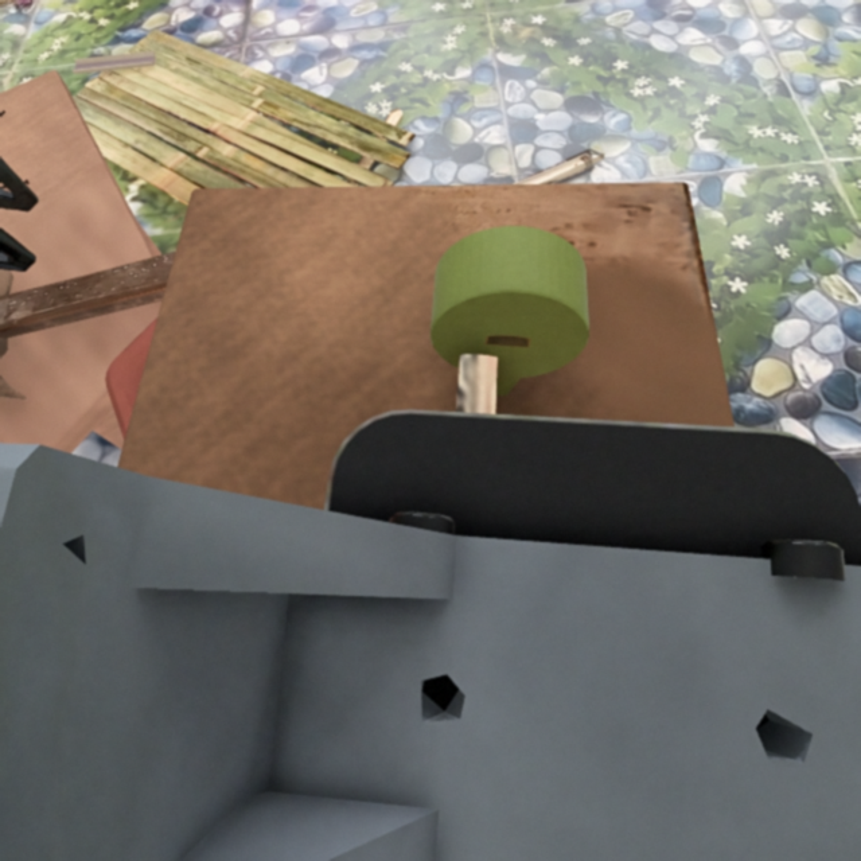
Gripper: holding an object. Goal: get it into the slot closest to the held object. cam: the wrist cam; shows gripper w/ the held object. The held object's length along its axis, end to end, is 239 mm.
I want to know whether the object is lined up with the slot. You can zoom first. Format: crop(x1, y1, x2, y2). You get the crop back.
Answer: crop(420, 310, 560, 450)
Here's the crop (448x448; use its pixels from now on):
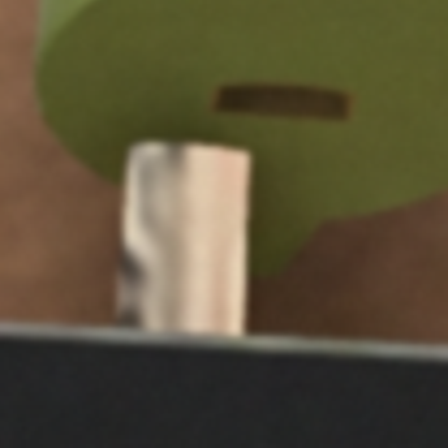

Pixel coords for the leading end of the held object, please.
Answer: (188, 156)

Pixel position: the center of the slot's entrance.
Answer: (283, 100)

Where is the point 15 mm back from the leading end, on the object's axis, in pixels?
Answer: (182, 284)

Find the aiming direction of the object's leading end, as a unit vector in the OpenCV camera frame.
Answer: [0.07, -0.91, 0.40]

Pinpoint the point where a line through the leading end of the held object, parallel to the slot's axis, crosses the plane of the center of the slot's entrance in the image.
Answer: (189, 137)

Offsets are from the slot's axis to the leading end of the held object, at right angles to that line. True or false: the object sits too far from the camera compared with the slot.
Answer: True

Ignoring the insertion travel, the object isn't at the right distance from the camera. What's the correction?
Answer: Bring it closer to the camera.

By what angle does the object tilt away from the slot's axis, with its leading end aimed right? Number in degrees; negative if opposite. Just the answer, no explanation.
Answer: 0
